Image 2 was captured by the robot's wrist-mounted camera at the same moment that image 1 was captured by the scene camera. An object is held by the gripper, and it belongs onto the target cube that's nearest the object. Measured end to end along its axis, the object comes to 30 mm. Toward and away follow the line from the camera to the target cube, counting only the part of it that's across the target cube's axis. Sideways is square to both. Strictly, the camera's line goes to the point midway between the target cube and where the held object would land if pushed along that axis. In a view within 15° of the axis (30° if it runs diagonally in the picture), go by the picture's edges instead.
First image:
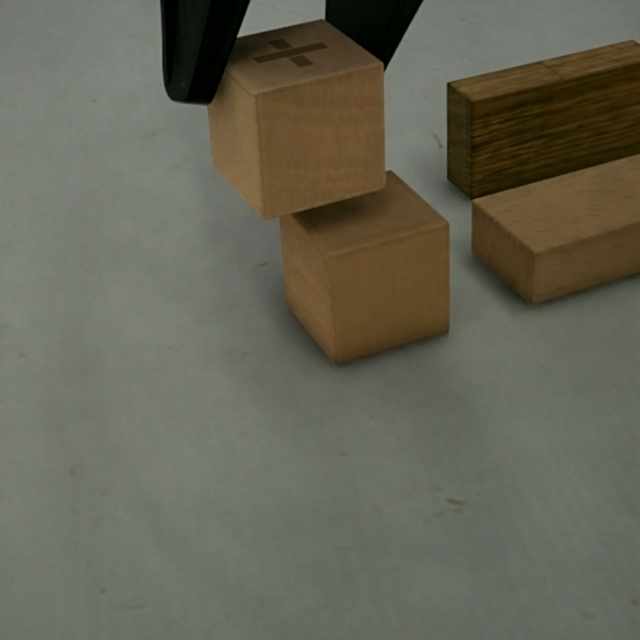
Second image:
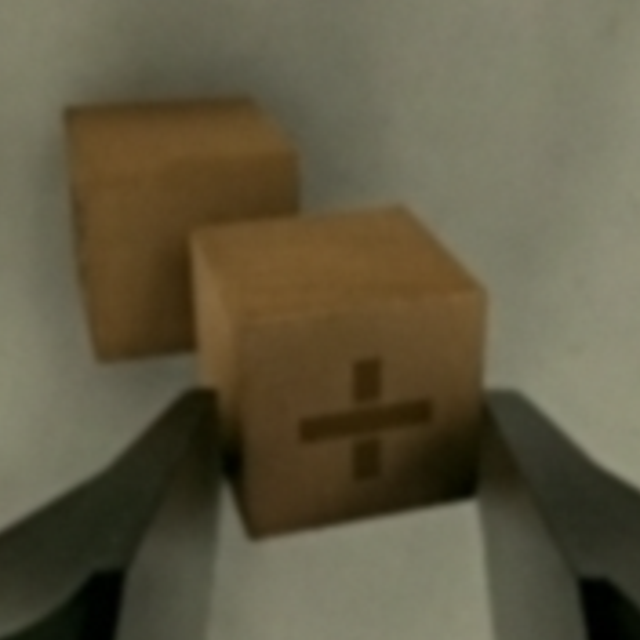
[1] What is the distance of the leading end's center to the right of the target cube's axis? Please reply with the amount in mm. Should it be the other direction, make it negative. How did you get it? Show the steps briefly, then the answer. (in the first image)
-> Leading end at [297, 178], target cube at [361, 209]
Gap along the axis ≈ 8.7 mm
Pushed straight on, it lands at [300, 212]
Its miss has a component of 61.6 px left
Scale that way ≈ 4.38 px/mm
Offset = 61.6 / 4.38 = 14.1 mm
Final answer: -14.1
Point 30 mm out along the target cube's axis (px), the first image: [356, 87]
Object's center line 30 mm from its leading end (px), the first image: [290, 52]
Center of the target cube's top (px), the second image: [197, 260]
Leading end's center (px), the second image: [302, 312]
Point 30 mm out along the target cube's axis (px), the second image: [244, 358]
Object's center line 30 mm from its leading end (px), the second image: [367, 420]
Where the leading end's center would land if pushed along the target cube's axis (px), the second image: [286, 287]
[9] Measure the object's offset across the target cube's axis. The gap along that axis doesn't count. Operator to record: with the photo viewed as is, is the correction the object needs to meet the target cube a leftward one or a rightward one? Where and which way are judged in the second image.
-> Leftward
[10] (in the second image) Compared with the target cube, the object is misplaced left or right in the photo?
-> Right
